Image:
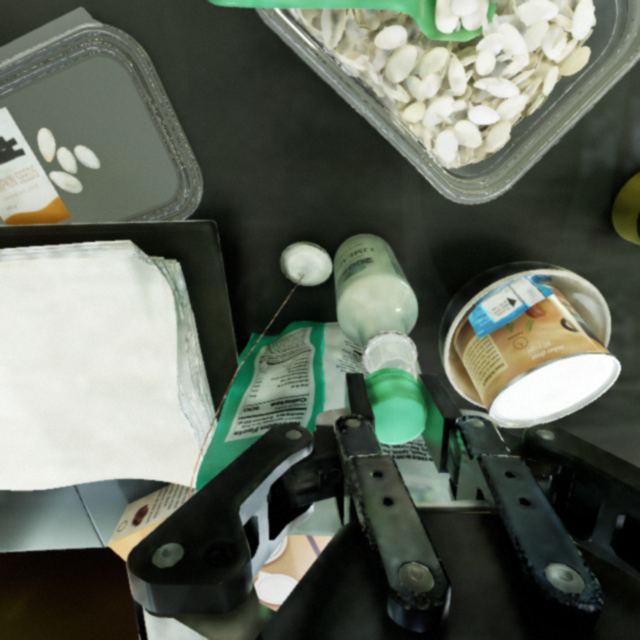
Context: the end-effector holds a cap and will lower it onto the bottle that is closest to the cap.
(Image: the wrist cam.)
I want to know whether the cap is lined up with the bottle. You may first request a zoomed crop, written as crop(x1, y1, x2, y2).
crop(330, 310, 450, 430)
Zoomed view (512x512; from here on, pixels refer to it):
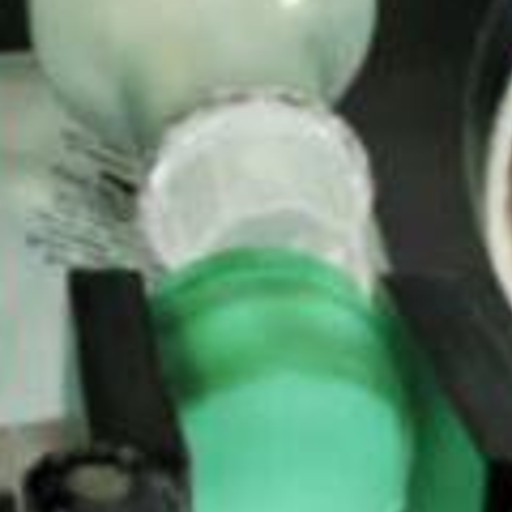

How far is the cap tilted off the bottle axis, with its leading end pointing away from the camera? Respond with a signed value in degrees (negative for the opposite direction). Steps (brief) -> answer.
If it were straight, the cap would be seen about 37° from end-on
It's seen about 39° from end-on
Its back end leans 39 - 37 = 2° away from the camera, so its leading end points towards the camera
So: -2

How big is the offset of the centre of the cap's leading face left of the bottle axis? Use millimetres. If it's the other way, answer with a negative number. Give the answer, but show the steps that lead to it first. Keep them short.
Leading end at [250, 349], bottle at [276, 281]
Gap along the axis ≈ 13.6 mm
Pushed straight on, it lands at [231, 272]
Its miss has a component of 40.7 px left
Scale that way ≈ 9.58 px/mm
Offset = 40.7 / 9.58 = 4.2 mm
So: 4.2

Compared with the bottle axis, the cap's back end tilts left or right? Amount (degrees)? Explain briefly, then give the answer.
Leading end at [250, 349]
10 mm back along its center line: [266, 416]
If it were straight, that would be at [265, 414]
The difference has a component of 0.6 px right
At about 10.81 px/mm, that's 0.6 / 10.81 = 0.1 mm
Its back end leans asin(0.1 / 10) = 1° that way, so its leading end points left
So: 1° right

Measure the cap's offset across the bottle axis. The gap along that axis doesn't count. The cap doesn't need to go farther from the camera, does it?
Yes, it does.

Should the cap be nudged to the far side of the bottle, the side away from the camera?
Yes

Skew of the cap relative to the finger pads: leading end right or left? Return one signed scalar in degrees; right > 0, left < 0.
0

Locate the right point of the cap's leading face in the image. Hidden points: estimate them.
[376, 320]

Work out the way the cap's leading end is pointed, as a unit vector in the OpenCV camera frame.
[-0.01, -0.47, 0.88]
